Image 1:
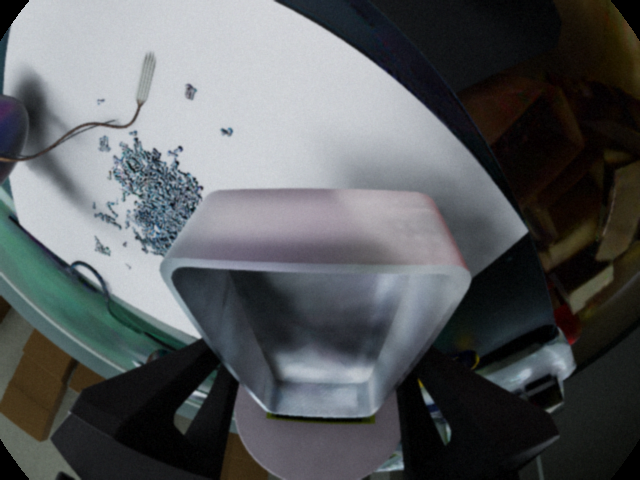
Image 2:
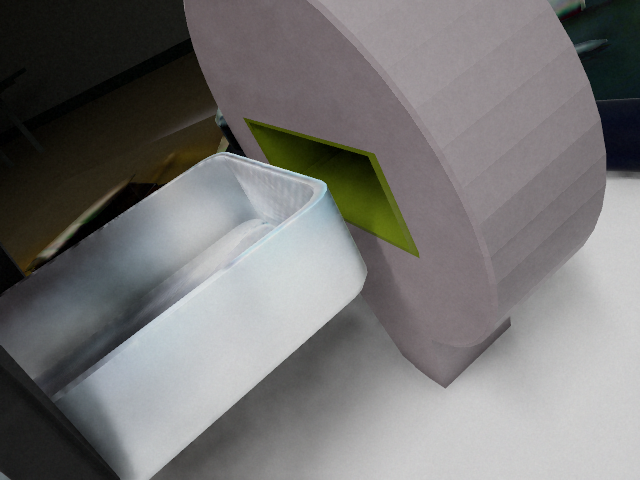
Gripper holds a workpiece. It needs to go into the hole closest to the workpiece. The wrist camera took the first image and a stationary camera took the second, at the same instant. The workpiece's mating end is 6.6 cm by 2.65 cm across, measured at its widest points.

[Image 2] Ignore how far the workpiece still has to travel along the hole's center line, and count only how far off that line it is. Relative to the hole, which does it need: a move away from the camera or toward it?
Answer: away

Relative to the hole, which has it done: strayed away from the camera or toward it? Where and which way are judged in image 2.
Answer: toward

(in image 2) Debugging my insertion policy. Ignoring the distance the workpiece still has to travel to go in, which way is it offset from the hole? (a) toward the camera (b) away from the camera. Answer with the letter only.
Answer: a

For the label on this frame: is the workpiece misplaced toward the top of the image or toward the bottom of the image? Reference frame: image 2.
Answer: Bottom

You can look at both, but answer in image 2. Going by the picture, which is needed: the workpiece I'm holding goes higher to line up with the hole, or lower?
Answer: higher

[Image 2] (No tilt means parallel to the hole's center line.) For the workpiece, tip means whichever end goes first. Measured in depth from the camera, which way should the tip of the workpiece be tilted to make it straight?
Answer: Toward the camera

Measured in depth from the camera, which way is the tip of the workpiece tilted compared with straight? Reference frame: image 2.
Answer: Away from the camera

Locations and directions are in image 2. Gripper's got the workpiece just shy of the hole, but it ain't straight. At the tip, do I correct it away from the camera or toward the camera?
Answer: Toward
